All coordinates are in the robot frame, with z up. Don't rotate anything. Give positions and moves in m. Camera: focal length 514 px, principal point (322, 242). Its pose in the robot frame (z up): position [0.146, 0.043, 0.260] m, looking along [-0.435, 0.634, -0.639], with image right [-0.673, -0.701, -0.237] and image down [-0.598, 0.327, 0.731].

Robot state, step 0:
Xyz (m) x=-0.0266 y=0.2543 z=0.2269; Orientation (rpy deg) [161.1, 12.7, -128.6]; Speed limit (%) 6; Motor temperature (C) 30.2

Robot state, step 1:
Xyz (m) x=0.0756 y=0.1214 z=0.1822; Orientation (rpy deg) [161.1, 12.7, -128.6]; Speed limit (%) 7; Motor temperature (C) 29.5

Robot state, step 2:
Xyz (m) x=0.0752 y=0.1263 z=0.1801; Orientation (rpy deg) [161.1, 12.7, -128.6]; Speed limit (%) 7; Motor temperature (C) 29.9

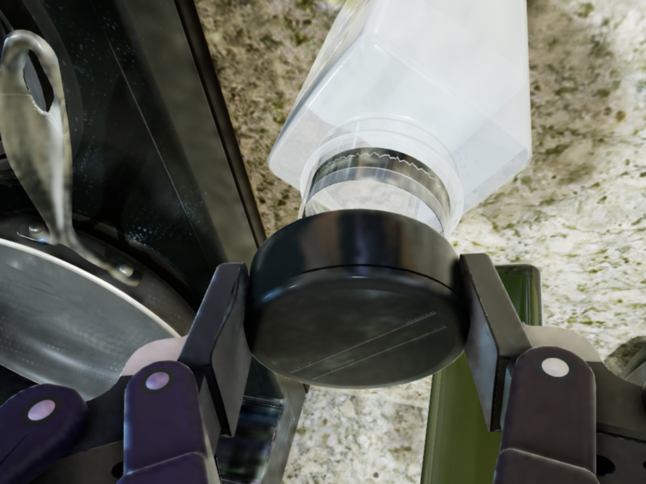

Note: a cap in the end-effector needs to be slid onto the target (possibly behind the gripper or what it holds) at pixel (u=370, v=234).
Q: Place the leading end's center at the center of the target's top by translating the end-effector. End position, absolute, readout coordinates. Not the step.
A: x=0.0651 y=0.1358 z=0.1510
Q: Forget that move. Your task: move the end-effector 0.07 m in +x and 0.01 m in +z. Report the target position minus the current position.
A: x=0.0700 y=0.0000 z=0.0100
